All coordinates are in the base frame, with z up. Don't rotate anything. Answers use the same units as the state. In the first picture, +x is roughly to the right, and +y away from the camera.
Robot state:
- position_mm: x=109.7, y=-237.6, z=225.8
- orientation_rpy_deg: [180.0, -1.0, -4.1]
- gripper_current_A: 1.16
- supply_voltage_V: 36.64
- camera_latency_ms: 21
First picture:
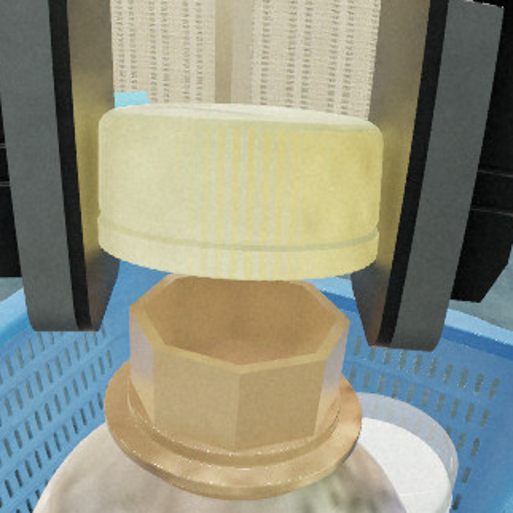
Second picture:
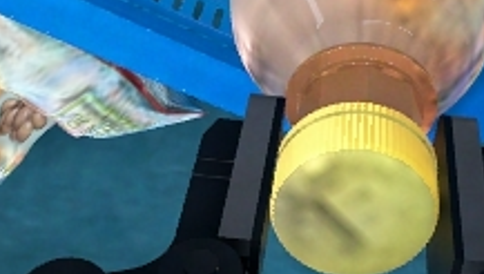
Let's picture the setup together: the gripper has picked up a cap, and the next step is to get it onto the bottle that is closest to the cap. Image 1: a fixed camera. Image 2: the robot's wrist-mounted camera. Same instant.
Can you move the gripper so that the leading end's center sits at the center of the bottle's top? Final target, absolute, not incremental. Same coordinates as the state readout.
x=110.3, y=-239.5, z=217.7
